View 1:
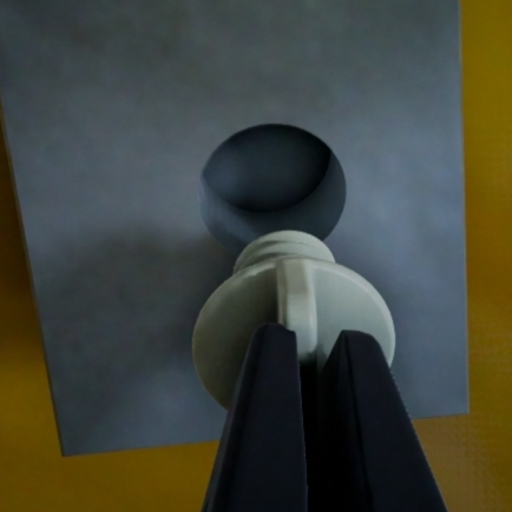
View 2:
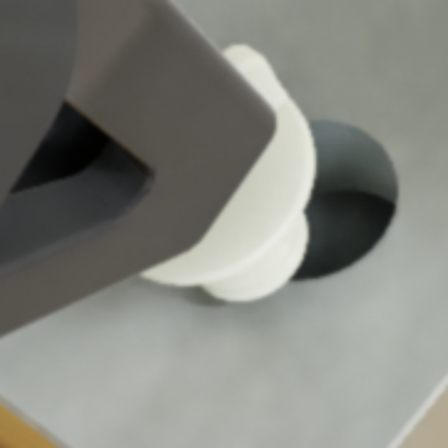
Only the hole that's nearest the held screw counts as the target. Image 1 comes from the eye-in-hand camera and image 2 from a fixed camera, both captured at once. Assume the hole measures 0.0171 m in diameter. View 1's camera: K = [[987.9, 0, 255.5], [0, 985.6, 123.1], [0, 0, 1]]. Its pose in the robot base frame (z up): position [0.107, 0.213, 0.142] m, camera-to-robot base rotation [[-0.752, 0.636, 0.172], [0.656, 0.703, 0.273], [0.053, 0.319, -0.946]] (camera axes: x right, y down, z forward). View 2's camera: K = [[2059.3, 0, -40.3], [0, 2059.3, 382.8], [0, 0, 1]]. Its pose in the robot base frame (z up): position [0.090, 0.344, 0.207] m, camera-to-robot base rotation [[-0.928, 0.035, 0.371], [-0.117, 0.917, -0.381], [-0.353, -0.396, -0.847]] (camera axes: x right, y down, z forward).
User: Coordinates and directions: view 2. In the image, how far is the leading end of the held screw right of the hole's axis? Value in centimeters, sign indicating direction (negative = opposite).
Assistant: -0.7
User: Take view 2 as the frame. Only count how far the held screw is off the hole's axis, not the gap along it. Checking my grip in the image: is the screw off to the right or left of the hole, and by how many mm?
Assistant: Left, 7 mm
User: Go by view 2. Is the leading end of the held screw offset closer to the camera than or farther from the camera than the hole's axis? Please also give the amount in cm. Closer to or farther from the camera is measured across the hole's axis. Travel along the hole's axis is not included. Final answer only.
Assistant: 0.4 cm closer
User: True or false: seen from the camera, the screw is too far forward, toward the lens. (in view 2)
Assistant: True
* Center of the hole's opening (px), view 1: [272, 194]
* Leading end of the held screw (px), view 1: [285, 268]
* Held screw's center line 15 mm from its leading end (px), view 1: [295, 346]
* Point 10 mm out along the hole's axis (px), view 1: [278, 230]
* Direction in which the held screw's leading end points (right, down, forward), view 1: [-0.05, -0.39, 0.92]
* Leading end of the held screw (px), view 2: [250, 248]
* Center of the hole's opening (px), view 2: [307, 199]
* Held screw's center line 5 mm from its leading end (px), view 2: [235, 225]
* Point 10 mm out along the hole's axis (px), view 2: [283, 146]
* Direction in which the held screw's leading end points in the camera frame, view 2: [0.41, 0.35, 0.84]
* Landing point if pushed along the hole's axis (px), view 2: [259, 264]
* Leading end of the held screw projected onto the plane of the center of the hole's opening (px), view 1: [282, 254]
